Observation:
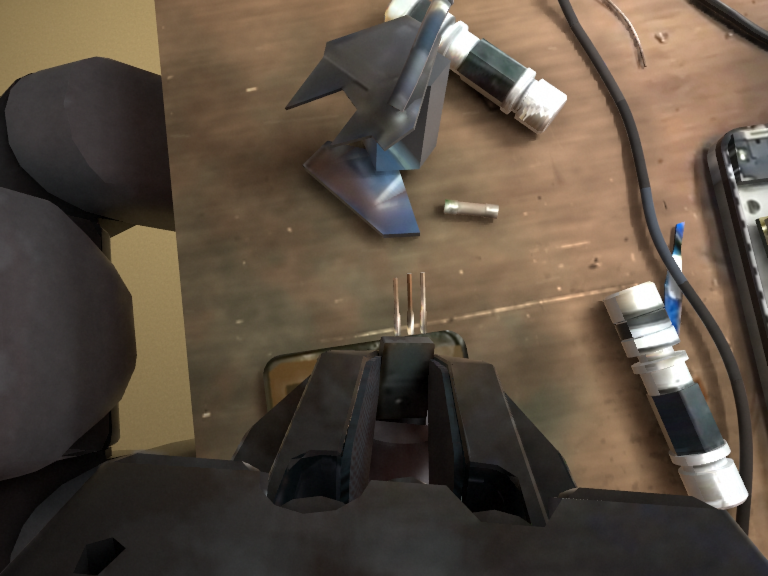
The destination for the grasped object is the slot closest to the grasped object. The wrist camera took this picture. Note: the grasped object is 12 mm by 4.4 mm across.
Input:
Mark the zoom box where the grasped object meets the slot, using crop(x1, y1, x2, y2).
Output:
crop(230, 220, 490, 480)
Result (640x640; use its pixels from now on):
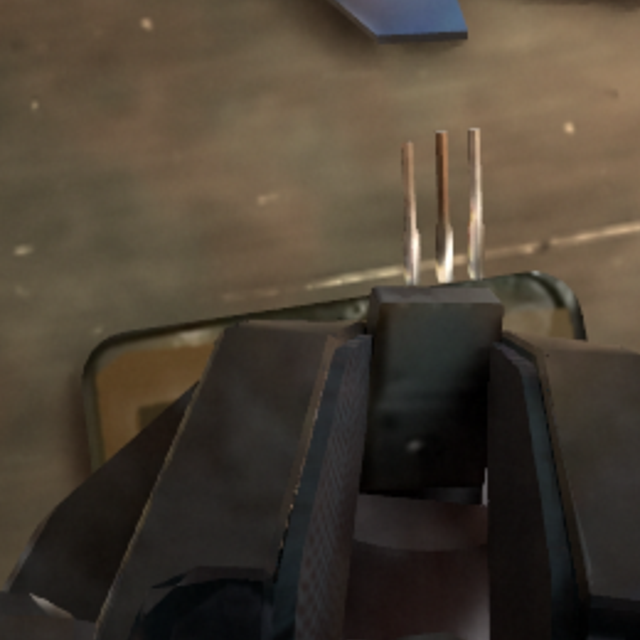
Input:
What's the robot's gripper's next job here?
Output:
Twist the grasped object 15° clockwise, as seen from its back end. Then push it straight in.
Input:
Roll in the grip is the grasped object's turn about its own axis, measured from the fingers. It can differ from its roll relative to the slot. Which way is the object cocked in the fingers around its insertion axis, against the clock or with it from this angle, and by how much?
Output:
Against the clock, 13°
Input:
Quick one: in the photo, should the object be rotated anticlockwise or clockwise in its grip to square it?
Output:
It should be rotated clockwise in its grip.
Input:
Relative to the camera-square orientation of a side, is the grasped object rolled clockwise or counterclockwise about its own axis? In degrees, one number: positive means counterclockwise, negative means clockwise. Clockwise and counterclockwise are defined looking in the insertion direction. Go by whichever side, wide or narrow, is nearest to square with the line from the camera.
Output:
14
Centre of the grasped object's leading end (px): (414, 477)
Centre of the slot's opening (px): (411, 485)
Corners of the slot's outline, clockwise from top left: (344, 466), (482, 479), (482, 505), (338, 491)
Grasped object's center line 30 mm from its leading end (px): (441, 148)
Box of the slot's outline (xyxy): [338, 466, 482, 505]
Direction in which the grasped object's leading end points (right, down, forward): [-0.07, 0.98, 0.20]
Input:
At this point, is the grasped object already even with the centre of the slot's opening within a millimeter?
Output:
Yes
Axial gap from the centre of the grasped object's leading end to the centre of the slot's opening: 0.7 mm
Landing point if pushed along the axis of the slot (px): (414, 484)
